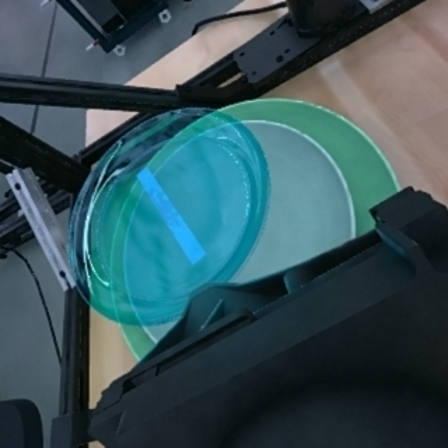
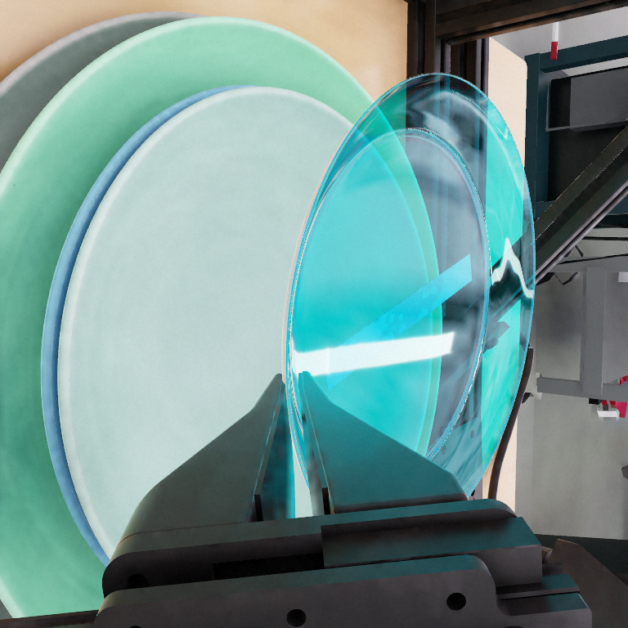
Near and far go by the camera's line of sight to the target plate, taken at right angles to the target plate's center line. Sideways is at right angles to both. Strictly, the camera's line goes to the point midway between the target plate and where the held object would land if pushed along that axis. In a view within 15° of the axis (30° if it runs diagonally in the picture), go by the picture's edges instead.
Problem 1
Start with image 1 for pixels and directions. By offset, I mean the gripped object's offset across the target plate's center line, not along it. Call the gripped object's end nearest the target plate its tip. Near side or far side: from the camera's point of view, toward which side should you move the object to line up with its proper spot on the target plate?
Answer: Near side
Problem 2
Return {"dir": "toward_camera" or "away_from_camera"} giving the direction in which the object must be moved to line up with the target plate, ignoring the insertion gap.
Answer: {"dir": "toward_camera"}
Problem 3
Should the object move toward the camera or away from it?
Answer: toward
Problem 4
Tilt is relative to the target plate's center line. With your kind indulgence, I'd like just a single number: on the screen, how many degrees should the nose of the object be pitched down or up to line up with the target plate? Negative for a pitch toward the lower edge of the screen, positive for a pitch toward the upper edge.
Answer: +3°
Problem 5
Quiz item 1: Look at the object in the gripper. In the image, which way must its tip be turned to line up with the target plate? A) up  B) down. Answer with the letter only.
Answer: A
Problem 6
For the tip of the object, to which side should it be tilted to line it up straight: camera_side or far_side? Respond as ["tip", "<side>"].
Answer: ["tip", "camera_side"]
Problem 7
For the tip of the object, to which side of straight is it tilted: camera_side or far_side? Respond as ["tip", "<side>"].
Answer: ["tip", "far_side"]
